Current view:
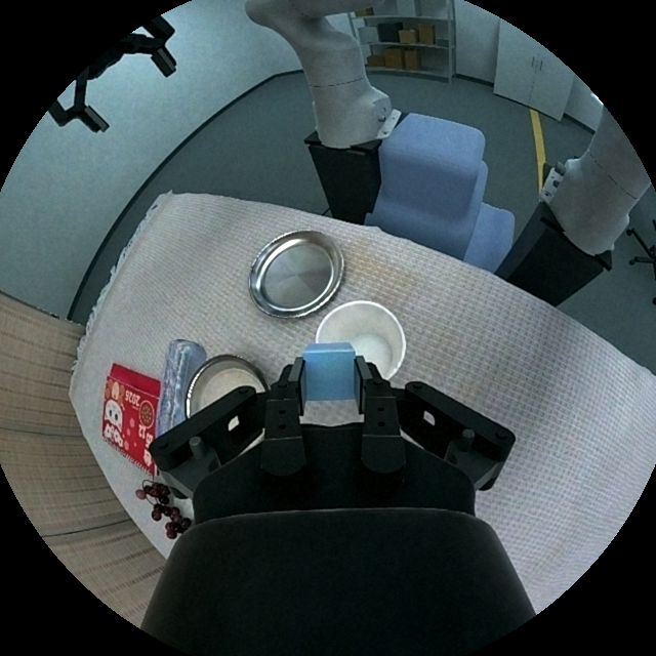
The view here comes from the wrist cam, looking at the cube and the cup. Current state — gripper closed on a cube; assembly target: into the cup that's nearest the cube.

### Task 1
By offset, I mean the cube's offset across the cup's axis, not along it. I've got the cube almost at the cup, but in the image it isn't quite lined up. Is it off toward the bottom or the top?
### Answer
bottom
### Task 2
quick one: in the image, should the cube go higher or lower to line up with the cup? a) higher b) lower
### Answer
a
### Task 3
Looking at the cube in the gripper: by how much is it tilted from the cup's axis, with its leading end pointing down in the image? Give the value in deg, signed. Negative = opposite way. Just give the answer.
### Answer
-21.3
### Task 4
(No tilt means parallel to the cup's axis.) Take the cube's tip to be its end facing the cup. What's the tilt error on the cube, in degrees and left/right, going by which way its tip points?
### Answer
12.6° left
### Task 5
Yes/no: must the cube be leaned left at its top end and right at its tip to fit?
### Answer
yes
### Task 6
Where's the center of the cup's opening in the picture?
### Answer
(359, 343)
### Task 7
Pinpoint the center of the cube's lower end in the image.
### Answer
(329, 363)
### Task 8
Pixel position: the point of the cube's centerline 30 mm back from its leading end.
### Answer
(329, 373)
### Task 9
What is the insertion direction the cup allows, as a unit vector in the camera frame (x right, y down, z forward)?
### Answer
[0.23, 0.28, 0.93]
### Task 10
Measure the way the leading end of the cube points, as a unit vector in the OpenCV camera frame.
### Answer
[0.00, -0.08, 1.00]
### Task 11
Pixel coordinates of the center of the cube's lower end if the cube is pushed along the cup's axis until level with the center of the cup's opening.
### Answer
(333, 365)
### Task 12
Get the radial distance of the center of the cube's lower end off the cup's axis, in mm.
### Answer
28 mm
